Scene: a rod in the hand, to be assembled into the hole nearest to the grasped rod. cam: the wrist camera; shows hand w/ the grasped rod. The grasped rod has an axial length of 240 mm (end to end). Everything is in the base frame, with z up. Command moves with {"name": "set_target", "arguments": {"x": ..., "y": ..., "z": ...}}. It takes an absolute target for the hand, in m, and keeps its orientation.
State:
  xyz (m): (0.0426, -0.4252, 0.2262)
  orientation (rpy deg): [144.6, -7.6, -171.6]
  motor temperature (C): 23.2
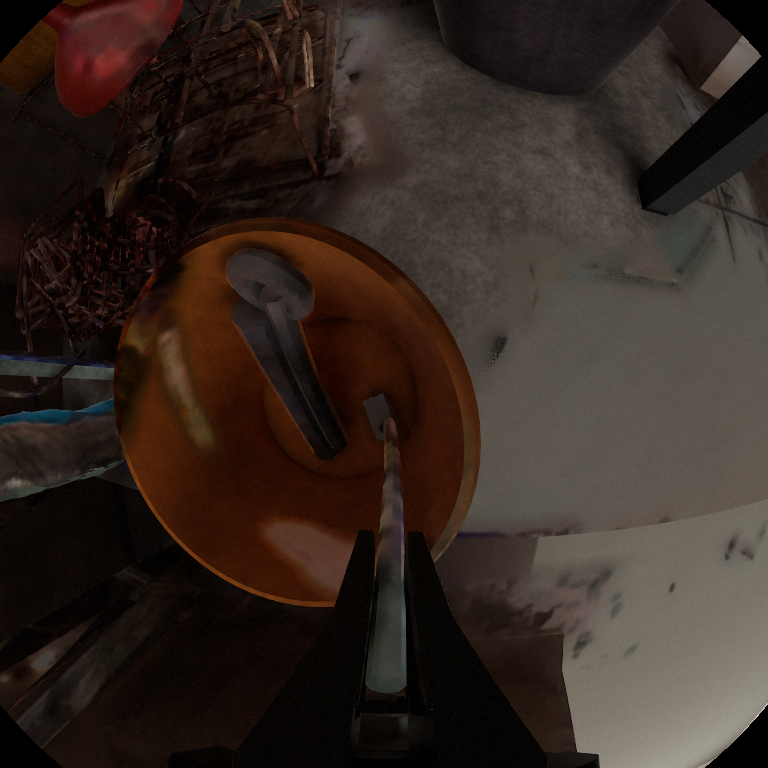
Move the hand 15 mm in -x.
{"name": "set_target", "arguments": {"x": 0.0276, "y": -0.4252, "z": 0.2262}}
